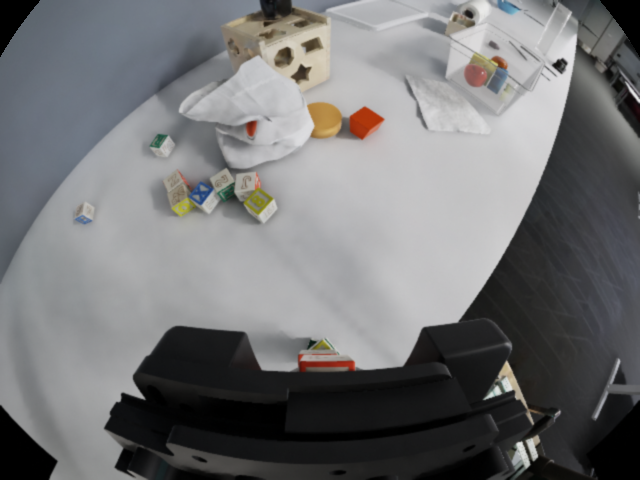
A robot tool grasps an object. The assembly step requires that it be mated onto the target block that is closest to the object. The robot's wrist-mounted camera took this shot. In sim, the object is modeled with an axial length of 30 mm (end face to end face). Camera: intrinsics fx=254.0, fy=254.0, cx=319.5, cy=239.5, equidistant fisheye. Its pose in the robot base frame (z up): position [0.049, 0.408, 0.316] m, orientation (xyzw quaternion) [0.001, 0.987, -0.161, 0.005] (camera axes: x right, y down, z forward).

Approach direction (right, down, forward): [0.01, 0.32, 0.95]
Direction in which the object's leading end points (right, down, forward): [0.00, 0.32, 0.95]

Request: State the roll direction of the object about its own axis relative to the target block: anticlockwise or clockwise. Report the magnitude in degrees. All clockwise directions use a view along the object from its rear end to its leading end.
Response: Clockwise, 1°

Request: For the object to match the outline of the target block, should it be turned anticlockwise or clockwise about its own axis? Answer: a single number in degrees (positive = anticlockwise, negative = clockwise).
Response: 1

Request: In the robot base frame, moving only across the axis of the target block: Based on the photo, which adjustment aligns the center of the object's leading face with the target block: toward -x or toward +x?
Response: +x
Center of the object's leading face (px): x=325, y=376
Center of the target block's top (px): x=318, y=373

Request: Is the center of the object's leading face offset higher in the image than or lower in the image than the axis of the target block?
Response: Higher
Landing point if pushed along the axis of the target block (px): x=325, y=369

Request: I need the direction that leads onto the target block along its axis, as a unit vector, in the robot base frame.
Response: [0.00, 0.00, -1.00]

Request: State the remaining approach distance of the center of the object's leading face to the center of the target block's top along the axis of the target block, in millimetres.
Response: Hard to tell from nearly end-on: roughly 15 to 36 mm. A side view would settle it.

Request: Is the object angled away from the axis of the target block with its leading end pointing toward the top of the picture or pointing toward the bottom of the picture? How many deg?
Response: Hard to tell from this view: somewhere between 25° up and 6° down. A closer look or another angle would help.

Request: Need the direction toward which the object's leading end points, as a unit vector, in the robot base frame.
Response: [0.01, 0.01, -1.00]
